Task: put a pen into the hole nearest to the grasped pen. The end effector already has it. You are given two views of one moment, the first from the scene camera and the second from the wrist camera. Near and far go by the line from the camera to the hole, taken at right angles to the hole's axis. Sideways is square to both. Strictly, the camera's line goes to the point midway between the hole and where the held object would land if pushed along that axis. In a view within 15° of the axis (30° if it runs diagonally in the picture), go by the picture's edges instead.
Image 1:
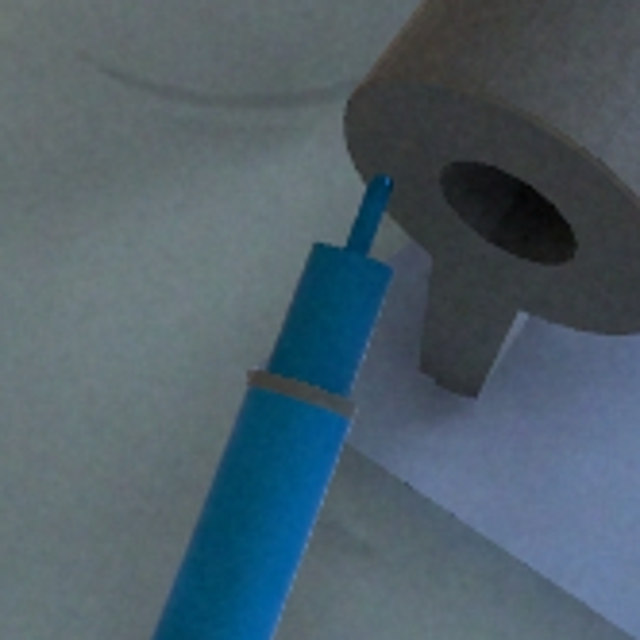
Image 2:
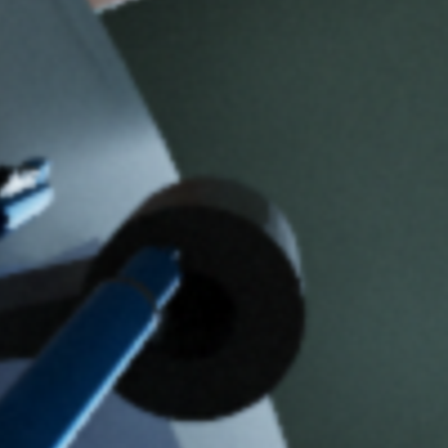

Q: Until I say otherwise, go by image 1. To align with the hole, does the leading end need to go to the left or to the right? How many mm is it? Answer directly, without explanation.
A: right, 12.8 mm

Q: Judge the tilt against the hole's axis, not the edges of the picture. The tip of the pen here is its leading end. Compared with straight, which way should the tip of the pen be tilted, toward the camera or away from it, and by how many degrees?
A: Away from the camera, 15°

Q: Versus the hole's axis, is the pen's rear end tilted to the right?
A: yes

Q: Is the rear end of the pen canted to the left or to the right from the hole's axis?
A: right
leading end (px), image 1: (385, 174)
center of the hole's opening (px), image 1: (507, 213)
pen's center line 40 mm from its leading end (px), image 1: (244, 549)
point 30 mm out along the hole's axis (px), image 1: (351, 447)
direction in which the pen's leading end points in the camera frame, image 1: [0.30, -0.91, 0.30]
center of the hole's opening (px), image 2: (189, 316)
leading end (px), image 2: (172, 249)
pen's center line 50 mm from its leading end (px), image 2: (55, 394)
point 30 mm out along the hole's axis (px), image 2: (175, 360)
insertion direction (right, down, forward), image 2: [0.22, -0.25, 0.94]
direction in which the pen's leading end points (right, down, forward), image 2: [0.44, -0.47, 0.76]
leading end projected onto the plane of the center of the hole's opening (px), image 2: (174, 247)
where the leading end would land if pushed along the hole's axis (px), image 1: (399, 154)
